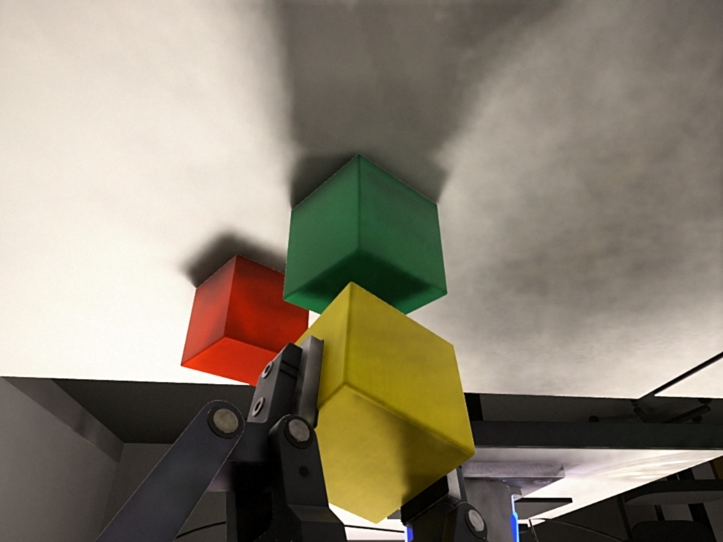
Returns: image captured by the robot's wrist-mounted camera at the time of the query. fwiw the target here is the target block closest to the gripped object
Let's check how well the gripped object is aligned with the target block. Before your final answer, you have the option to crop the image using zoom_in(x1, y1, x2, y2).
zoom_in(140, 130, 540, 530)
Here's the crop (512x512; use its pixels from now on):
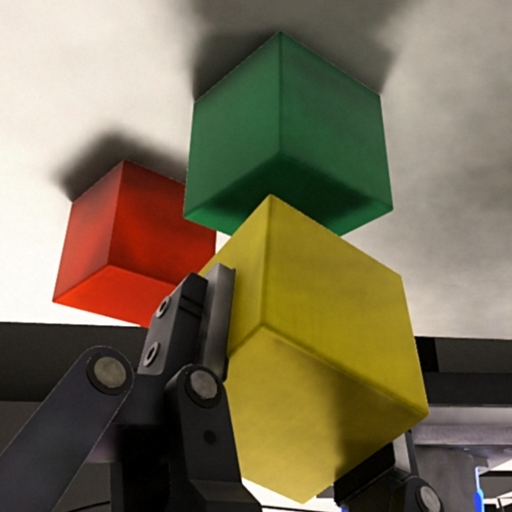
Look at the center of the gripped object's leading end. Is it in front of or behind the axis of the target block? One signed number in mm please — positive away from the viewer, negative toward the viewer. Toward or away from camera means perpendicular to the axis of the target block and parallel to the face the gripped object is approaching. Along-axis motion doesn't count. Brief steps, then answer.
Leading end at x=287, y=285, target block at x=287, y=214
Gap along the axis ≈ 24.6 mm
Pushed straight on, it lands at x=287, y=215
Its miss has a component of 0.5 px away from the viewer
Scale that way ≈ 1.53 px/mm
Offset = 0.5 / 1.53 = 0.3 mm
So: +0.3
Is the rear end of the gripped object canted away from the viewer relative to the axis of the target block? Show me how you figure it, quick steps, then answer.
If it were straight, the gripped object would be seen about 66° from end-on
It's seen about 43° from end-on
Its rear end leans 66 - 43 = 23° toward the viewer, so its leading end points away from the viewer
So: No
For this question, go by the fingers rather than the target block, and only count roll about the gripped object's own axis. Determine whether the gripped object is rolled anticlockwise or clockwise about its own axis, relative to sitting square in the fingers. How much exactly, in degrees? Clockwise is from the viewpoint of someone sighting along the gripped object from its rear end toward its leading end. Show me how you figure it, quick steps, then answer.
Across its leading end, its midline runs from x=220, y=246 to x=349, y=321
Square in the fingers, that would run from x=220, y=246 to x=349, y=321
So it's rolled about 0°
So: 0°
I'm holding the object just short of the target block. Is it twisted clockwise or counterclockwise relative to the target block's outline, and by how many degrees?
Counterclockwise, 5 degrees.
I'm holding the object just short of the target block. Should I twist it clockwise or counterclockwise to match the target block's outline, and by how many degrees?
Clockwise, 5 degrees.
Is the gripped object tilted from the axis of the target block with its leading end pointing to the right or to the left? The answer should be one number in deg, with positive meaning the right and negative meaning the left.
+1
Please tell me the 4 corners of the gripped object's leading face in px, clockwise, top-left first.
x=270, y=191, x=403, y=274, x=302, y=362, x=176, y=296
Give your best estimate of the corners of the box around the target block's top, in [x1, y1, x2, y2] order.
[180, 152, 395, 261]
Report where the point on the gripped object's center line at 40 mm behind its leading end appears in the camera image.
x=285, y=394
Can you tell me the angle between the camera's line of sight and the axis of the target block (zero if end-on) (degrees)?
60°
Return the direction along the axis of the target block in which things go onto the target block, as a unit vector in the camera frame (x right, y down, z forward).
[-0.01, -0.84, 0.55]
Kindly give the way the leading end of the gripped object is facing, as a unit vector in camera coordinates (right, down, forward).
[0.02, -0.55, 0.84]
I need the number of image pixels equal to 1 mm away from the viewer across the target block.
1.5
